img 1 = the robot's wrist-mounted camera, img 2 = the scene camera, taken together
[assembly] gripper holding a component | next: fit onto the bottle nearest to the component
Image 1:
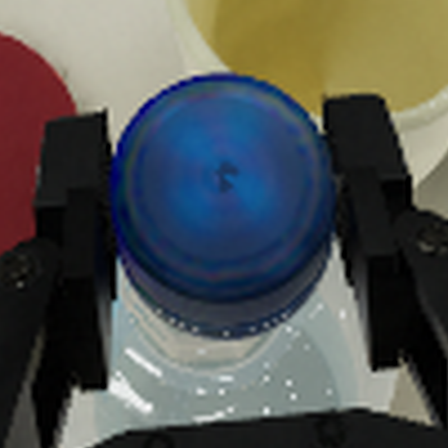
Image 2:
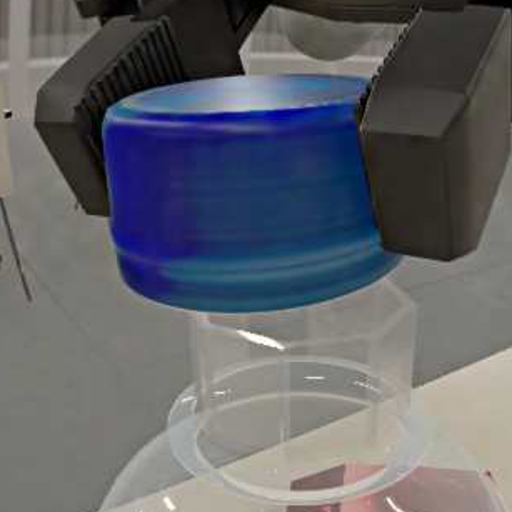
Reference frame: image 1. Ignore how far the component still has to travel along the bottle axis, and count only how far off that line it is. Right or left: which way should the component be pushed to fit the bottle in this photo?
It should be pushed to the left.
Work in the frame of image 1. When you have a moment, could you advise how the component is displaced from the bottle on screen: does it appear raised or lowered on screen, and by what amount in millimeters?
Raised, 2 mm
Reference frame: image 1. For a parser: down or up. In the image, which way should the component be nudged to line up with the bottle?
down
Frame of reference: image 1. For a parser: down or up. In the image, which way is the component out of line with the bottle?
up
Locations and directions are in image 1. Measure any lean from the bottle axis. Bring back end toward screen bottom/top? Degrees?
Toward screen bottom, 6°
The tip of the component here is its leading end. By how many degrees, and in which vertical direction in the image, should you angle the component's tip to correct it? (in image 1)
6° up
